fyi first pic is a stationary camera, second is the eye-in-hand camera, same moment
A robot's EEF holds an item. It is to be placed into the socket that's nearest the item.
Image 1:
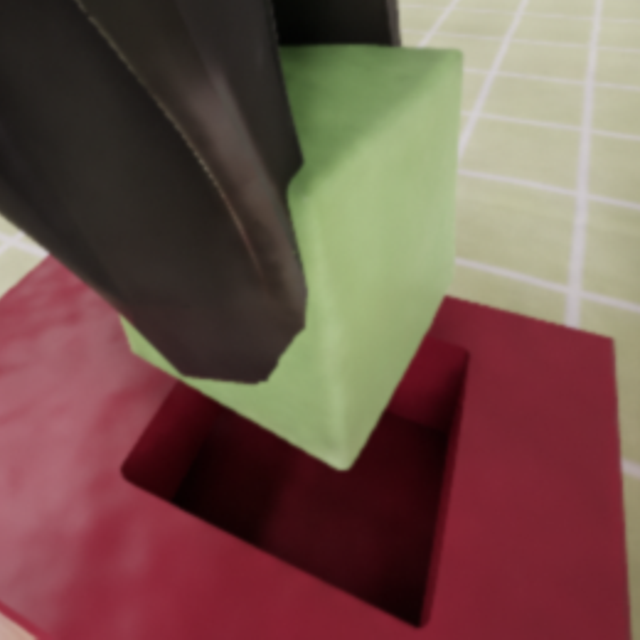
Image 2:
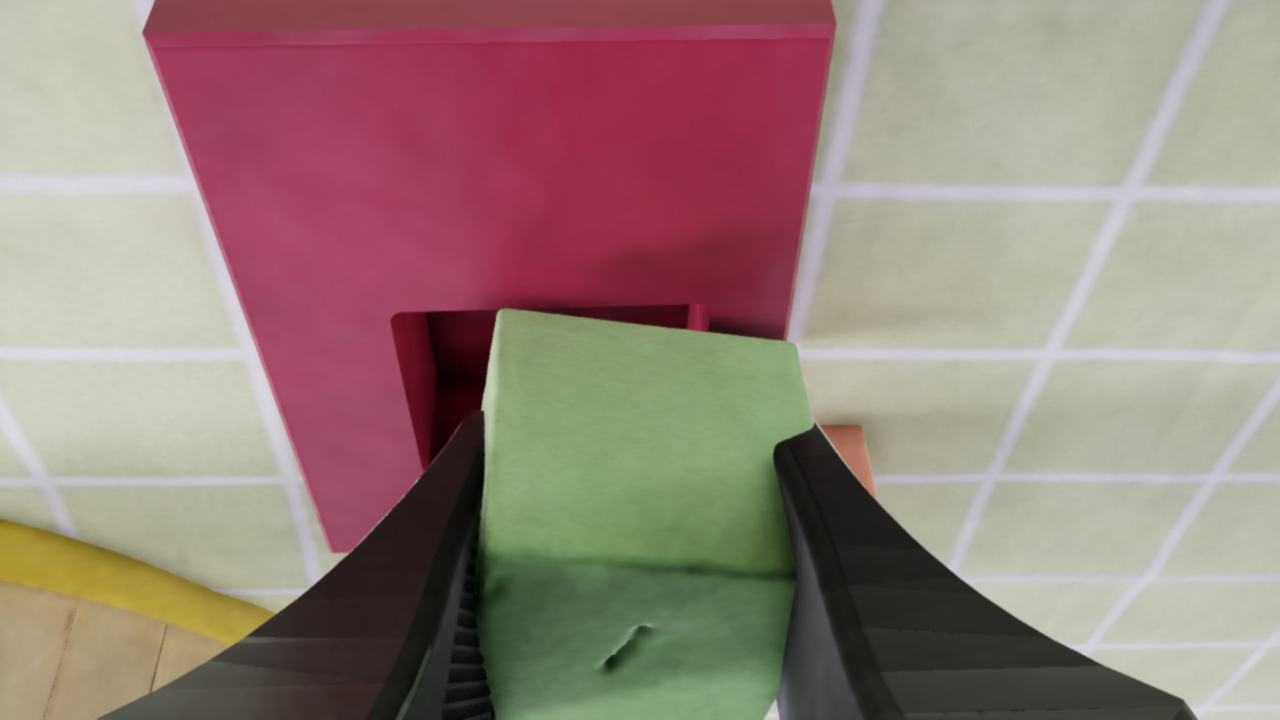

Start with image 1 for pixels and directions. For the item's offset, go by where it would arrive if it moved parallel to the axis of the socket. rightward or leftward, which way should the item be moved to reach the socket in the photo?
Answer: rightward
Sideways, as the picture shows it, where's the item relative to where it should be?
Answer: Too far left
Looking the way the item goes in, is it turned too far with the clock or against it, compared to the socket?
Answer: With it
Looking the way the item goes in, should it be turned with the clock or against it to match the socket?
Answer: Against it
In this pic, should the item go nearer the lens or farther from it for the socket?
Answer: Nearer
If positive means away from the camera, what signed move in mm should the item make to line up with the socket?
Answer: -10.0 mm
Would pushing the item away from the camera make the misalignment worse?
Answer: Yes
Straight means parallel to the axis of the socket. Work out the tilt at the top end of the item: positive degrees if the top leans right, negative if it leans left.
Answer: -5°
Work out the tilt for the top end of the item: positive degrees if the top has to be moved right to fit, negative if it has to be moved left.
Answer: +5°
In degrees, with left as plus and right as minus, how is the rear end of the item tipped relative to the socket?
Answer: +5°
